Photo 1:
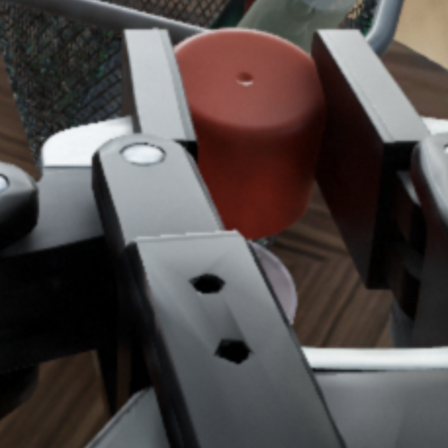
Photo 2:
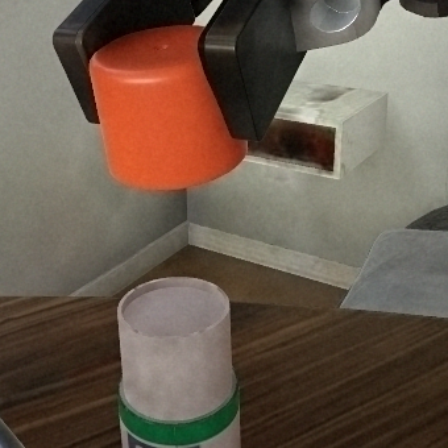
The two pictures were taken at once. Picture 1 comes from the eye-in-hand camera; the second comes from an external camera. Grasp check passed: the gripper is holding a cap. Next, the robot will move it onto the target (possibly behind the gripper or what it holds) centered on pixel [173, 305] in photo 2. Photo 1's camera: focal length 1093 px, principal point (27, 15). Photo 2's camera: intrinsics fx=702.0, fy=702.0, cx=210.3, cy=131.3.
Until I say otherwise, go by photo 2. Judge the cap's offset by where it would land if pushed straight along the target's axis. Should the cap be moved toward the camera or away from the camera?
away from the camera

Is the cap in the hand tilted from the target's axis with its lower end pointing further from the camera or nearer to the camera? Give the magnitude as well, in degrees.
7° further

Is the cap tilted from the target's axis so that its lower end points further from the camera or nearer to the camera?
further

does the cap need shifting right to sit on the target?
no

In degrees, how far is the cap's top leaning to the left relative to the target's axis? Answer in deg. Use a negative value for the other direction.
+6

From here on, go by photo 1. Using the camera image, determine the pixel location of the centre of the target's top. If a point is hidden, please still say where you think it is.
(232, 292)

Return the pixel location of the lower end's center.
(228, 178)

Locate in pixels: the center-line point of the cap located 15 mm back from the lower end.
(239, 110)

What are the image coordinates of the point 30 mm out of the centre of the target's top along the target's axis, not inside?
(251, 200)

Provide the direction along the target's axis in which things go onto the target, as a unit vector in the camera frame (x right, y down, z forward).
[0.03, 0.68, 0.73]

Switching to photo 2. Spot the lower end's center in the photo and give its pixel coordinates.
(178, 155)

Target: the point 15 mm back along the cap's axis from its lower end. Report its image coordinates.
(166, 81)

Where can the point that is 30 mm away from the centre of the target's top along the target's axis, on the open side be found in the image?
(165, 170)

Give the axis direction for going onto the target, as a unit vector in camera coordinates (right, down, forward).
[0.03, 0.95, 0.31]

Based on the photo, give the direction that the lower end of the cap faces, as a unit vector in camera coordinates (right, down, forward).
[0.13, 0.90, 0.43]

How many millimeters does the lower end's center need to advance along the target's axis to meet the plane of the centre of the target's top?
34 mm

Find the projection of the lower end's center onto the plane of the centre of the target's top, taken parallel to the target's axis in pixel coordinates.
(186, 313)

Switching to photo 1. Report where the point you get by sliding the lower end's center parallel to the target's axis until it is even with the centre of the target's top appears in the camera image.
(209, 284)
